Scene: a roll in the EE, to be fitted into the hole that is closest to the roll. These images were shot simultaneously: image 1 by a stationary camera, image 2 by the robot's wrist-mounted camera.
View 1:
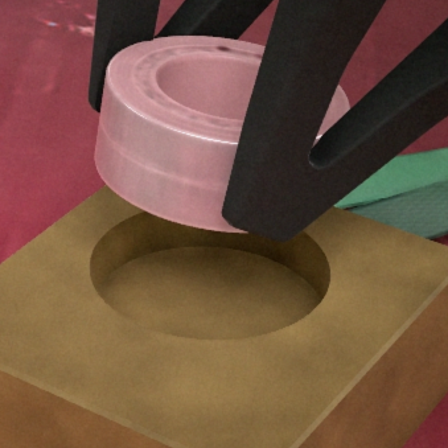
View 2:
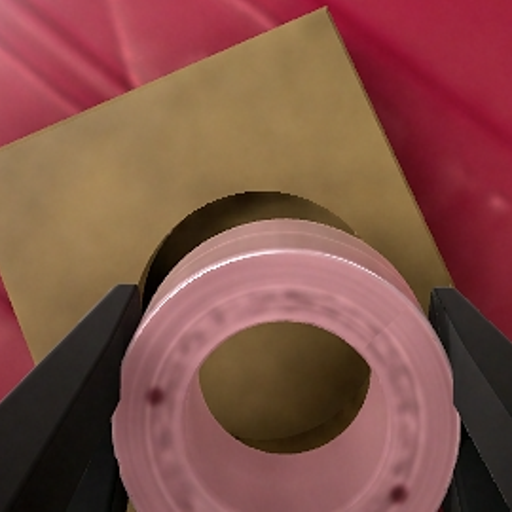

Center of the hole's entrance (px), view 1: (209, 267)
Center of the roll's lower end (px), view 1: (213, 172)
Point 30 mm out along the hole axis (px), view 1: (216, 118)
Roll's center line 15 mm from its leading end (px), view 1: (227, 94)
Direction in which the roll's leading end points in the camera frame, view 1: [-0.13, 0.87, 0.48]
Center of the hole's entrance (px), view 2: (262, 324)
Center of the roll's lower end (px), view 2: (284, 366)
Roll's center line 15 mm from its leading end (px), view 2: (285, 418)
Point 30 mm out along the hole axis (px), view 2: (261, 377)
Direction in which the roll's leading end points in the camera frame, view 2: [0.02, -0.01, 1.00]
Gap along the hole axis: 17.3 mm
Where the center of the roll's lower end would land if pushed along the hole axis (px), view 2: (281, 337)
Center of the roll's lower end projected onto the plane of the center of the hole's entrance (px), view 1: (209, 255)
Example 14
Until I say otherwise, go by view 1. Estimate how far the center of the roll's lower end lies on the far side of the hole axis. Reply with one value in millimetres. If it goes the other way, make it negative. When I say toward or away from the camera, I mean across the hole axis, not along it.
3.8
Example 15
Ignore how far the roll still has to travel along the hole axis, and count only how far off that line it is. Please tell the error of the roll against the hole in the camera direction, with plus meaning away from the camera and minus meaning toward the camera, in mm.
+3.8 mm
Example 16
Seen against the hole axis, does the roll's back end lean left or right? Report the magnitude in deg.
Right, 6.7°
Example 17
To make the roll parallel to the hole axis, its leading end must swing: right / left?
Right
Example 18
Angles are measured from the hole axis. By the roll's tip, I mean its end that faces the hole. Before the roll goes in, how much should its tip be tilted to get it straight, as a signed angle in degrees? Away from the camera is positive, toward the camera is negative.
+3.8°
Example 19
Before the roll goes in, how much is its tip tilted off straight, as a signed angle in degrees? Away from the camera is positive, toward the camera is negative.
-3.8°
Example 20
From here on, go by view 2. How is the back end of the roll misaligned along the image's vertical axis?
Tilted down
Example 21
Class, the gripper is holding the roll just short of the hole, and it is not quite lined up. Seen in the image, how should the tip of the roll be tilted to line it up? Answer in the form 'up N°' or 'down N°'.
down 7.7°
